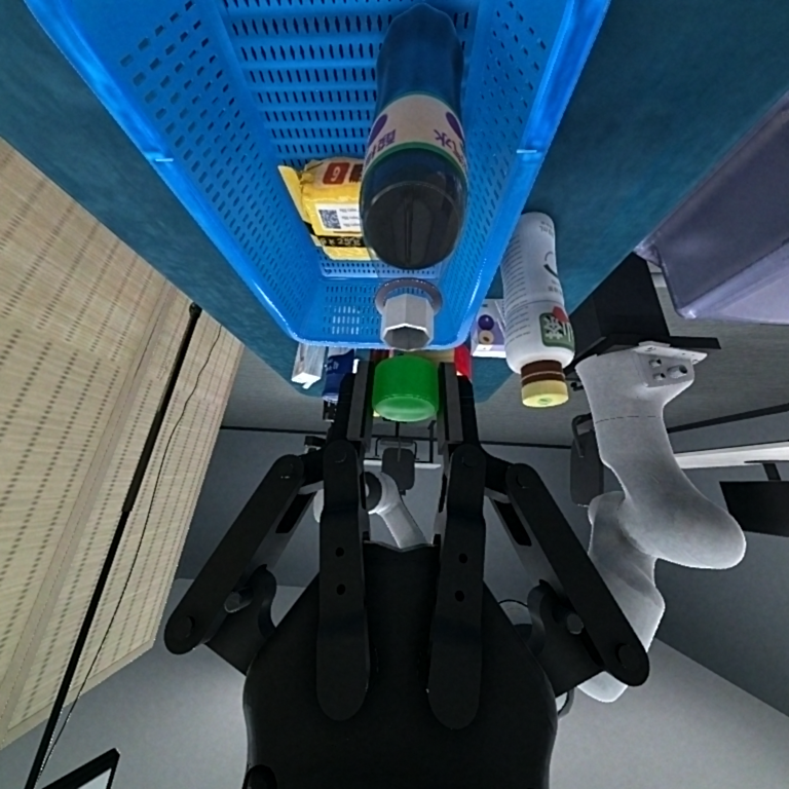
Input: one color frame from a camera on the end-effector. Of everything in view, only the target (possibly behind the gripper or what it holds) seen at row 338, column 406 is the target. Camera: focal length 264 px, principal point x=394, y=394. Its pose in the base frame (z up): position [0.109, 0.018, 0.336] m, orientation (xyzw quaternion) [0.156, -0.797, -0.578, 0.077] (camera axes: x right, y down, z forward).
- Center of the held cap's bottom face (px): x=406, y=374
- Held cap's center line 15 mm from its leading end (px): x=405, y=401
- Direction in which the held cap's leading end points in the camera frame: [0.05, -0.88, 0.47]
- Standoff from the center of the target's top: 15 mm
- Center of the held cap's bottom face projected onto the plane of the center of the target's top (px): x=407, y=346
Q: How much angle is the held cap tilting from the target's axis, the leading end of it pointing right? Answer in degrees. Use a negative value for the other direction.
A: -1
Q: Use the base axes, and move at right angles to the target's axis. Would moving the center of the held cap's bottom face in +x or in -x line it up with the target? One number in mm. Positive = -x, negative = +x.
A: -3
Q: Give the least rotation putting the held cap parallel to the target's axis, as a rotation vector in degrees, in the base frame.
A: [-9, -3, 0]
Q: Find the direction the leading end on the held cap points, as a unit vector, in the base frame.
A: [-0.04, 0.15, -0.99]
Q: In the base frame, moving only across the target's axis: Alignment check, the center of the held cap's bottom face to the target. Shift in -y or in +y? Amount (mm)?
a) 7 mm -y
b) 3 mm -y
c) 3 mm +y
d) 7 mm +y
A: a
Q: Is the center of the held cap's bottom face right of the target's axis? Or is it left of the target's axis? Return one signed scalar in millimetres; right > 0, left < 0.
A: 1
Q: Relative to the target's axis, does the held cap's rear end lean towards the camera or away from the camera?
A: Towards
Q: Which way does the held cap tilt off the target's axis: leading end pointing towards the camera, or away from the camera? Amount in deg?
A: Away, 9 degrees
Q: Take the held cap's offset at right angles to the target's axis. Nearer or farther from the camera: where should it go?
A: nearer
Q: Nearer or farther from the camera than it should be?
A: farther
